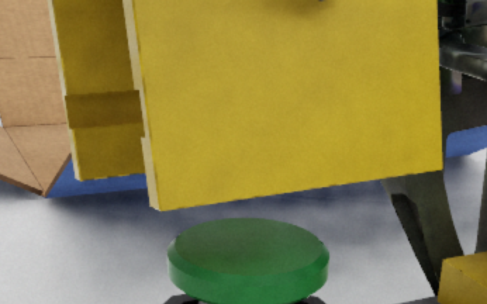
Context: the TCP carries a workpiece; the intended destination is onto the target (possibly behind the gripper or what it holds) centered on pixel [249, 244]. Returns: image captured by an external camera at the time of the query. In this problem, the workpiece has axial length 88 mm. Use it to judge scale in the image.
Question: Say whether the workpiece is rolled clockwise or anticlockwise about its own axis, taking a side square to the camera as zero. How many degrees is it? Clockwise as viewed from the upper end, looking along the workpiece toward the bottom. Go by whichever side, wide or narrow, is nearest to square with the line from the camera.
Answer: Anticlockwise, 22°
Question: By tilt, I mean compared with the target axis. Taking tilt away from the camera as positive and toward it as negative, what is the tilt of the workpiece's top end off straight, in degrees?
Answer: +11°
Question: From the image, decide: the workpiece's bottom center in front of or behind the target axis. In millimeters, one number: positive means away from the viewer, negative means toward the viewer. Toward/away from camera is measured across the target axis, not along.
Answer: -1
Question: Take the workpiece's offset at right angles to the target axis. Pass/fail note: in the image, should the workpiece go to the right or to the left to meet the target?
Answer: To the right
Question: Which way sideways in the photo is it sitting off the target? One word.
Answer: left
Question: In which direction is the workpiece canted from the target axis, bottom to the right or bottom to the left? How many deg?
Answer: Right, 7°
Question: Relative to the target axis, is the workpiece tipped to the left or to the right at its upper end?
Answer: Left
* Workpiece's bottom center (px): [242, 175]
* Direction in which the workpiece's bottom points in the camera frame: [0.07, 0.96, 0.26]
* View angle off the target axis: 67°
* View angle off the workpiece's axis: 83°
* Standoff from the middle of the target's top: 14 mm
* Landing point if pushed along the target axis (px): [241, 245]
